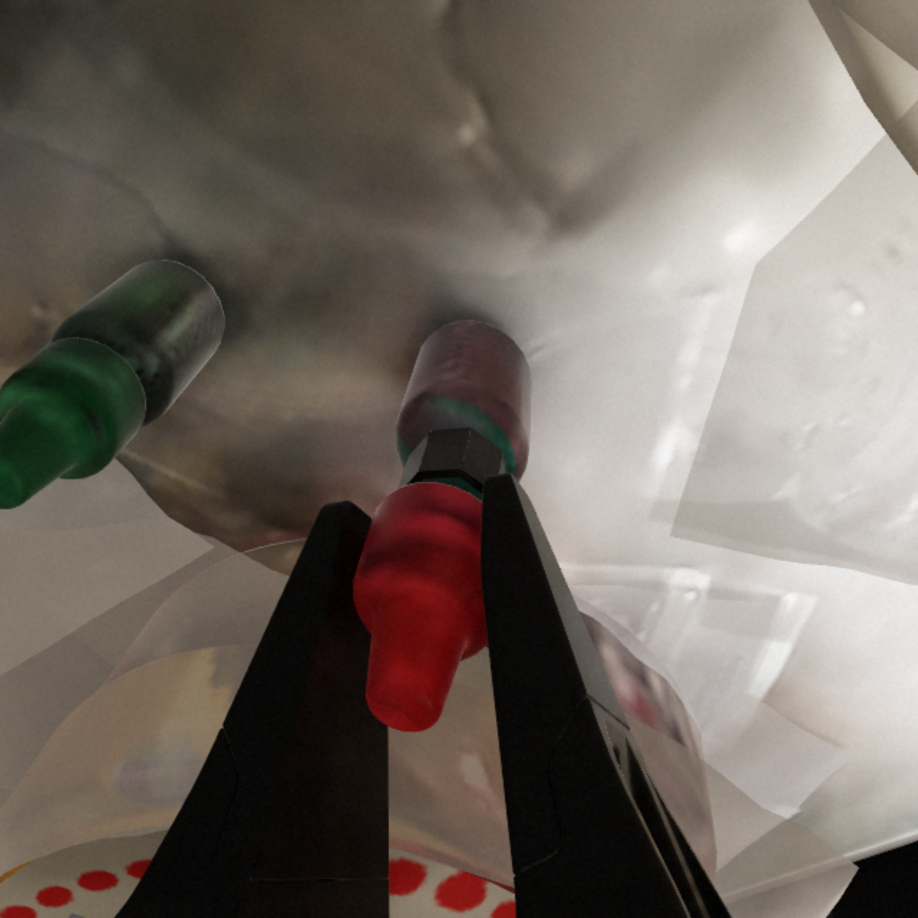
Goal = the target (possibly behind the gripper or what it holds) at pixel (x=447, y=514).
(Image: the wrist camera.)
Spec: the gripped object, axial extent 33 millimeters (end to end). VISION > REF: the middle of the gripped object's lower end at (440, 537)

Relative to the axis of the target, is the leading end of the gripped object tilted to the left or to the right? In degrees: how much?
1 deg right
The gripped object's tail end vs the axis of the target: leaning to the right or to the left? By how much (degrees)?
1 deg left
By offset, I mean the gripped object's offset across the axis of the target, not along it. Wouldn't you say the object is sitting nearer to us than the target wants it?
No
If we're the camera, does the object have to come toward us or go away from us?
toward us
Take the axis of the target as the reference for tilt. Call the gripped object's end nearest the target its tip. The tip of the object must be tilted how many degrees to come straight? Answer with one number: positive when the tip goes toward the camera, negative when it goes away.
-3°
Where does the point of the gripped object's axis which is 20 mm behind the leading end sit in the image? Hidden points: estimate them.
(414, 630)
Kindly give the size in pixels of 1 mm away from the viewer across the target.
5.3
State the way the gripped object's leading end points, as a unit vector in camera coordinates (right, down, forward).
[0.16, -0.54, 0.82]
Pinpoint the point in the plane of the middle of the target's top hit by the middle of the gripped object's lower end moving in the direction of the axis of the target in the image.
(444, 522)
